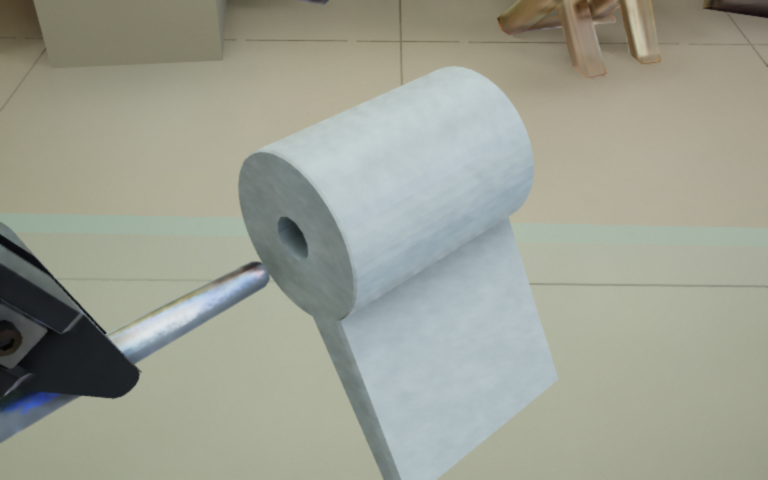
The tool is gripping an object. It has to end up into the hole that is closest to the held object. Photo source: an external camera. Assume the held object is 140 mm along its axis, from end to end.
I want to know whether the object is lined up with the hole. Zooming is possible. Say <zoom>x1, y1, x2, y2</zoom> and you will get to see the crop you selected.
<zoom>160, 150, 360, 350</zoom>
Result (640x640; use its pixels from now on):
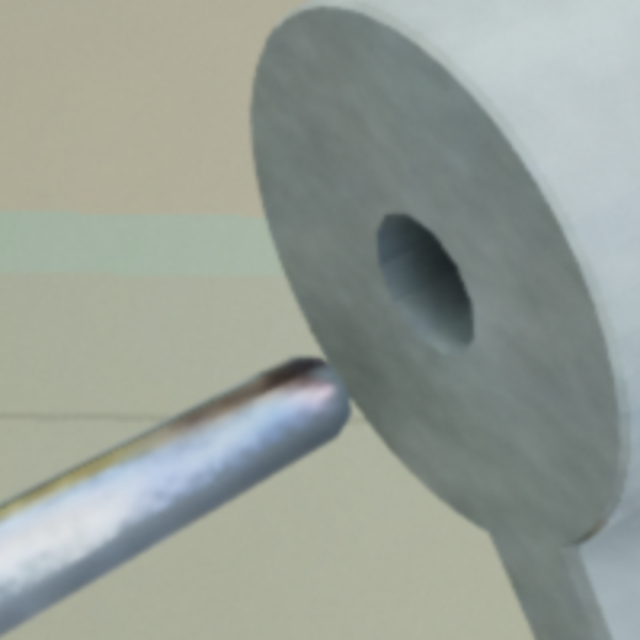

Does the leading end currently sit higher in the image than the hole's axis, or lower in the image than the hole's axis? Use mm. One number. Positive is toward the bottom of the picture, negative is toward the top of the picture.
3.5

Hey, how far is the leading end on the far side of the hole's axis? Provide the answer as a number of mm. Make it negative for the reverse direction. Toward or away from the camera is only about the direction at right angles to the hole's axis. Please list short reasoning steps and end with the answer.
Leading end at (334, 386), hole at (424, 284)
Gap along the axis ≈ 5.6 mm
Pushed straight in, it lands at (393, 354)
Its miss has a component of 60.5 px further from the camera
Scale that way ≈ 5.86 px/mm
Offset = 60.5 / 5.86 = 10.3 mm
Final answer: 10.3
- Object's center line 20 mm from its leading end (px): (109, 509)
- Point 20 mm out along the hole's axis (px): (196, 405)
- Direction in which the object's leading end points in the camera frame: [0.73, -0.42, 0.54]
